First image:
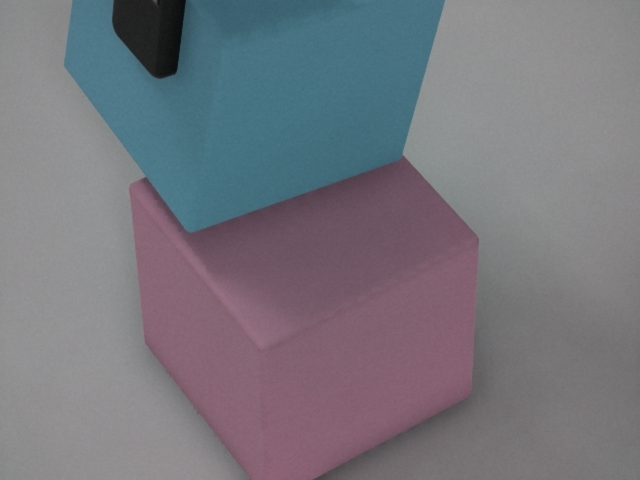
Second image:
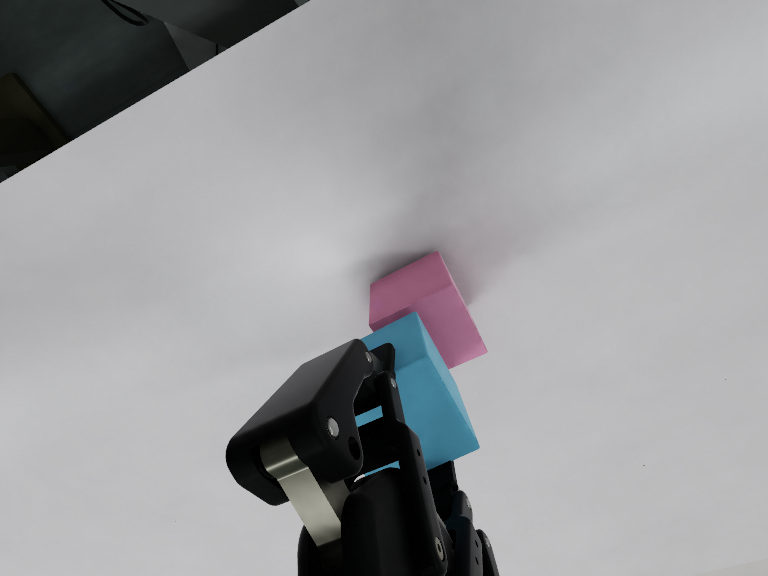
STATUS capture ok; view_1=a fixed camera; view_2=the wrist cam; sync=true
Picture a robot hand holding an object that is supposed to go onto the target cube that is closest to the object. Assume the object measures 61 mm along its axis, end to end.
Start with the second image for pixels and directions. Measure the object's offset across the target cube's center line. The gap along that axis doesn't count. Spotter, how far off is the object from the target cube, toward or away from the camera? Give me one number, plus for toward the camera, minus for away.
-11.4 mm

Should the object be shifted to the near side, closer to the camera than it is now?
Yes

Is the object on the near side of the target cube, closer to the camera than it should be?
No

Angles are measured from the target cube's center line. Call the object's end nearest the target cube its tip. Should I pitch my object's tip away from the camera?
No.

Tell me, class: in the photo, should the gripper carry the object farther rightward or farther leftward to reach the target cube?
It should carry it farther rightward.

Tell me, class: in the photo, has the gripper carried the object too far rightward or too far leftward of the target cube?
It has carried it too far leftward.

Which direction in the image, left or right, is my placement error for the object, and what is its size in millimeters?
Left, 25.0 mm
